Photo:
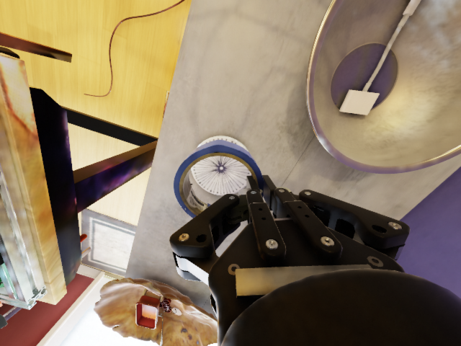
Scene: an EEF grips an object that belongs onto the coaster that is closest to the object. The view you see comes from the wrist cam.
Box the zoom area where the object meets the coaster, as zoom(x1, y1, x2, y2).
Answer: zoom(170, 110, 310, 250)
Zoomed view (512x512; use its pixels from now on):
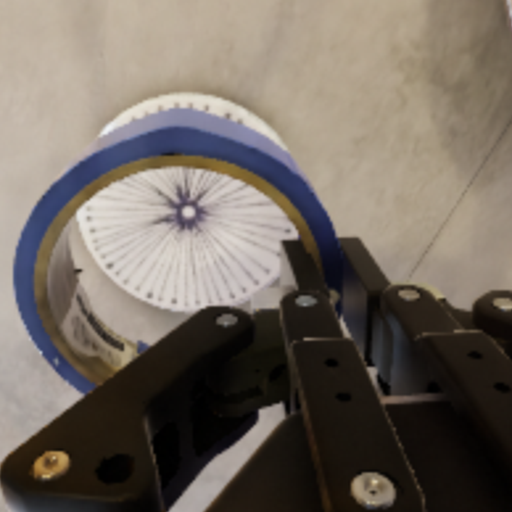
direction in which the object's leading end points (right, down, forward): [-0.03, -0.39, 0.92]
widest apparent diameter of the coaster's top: 230 px
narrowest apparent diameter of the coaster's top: 213 px
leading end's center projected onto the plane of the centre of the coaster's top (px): (205, 189)
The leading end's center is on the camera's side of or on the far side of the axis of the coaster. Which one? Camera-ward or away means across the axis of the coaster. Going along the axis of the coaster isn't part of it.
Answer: camera's side
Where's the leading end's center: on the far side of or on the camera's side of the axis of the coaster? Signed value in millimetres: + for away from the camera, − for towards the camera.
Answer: -13.5
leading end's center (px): (184, 254)
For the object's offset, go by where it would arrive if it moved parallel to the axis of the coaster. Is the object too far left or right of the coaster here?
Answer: right
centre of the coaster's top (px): (188, 213)
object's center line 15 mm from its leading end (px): (183, 275)
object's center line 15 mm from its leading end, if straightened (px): (178, 274)
